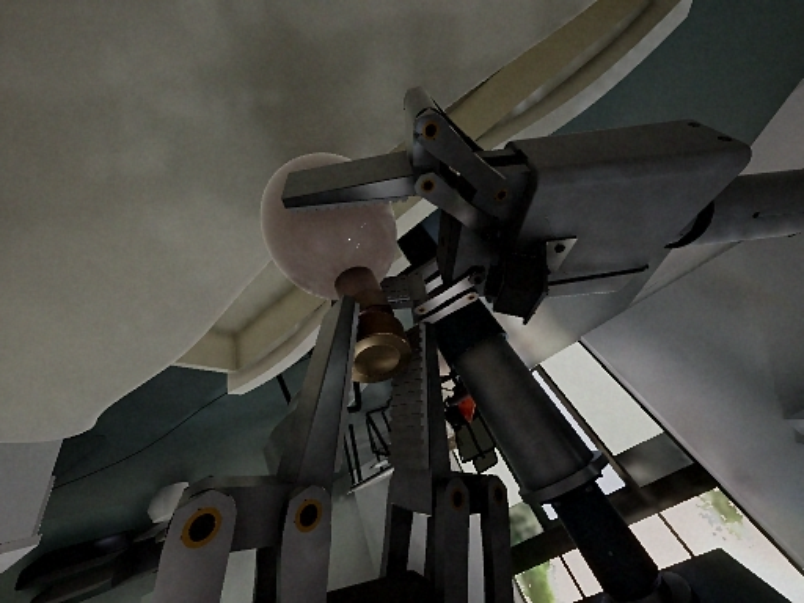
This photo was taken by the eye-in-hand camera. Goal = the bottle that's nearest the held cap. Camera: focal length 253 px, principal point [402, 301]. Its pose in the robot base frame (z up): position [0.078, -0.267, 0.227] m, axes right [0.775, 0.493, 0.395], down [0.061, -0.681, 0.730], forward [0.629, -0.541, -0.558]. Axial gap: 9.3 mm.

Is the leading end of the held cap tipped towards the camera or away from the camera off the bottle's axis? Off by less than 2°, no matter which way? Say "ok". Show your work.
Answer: If it were straight, the held cap would be seen about 60° from end-on
It's seen about 44° from end-on
Its tail end leans 60 - 44 = 16° towards the camera, so its leading end points away from the camera
So: Away

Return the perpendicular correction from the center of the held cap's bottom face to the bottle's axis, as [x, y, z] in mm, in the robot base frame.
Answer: [3.4, 0.2, 0.0]

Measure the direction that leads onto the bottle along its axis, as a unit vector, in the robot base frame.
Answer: [0.00, 0.00, -1.00]

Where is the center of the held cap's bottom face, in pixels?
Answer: [372, 336]

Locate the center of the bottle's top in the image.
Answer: [371, 320]

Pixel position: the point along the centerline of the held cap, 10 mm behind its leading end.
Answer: [375, 353]

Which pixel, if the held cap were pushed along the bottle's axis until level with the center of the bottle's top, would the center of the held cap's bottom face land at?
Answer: [365, 320]

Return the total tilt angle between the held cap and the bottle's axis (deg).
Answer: 18
